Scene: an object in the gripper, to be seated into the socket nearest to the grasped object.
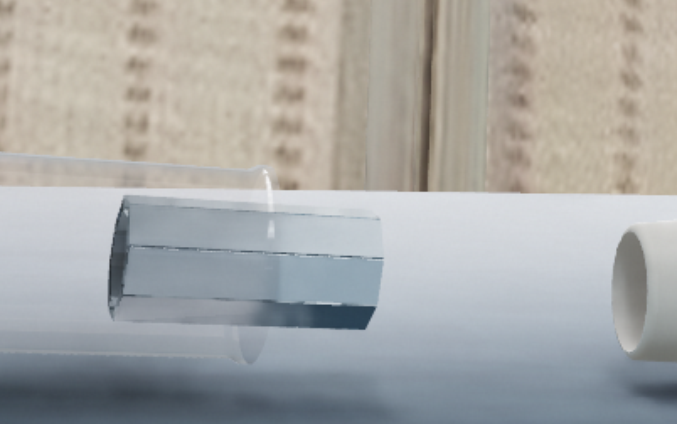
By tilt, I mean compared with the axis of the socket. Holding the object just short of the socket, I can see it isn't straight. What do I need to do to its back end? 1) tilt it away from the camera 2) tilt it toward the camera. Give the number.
1
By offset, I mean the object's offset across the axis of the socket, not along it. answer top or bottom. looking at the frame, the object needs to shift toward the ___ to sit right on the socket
bottom
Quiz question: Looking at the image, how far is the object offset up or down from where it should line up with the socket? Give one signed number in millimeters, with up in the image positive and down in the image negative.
+3 mm
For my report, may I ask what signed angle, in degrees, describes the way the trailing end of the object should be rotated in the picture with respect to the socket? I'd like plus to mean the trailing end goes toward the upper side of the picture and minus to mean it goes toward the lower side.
-3°
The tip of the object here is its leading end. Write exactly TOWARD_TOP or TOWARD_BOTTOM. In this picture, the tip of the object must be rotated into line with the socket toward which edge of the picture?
TOWARD_TOP
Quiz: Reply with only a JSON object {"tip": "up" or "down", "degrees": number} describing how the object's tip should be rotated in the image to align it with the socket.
{"tip": "up", "degrees": 3}
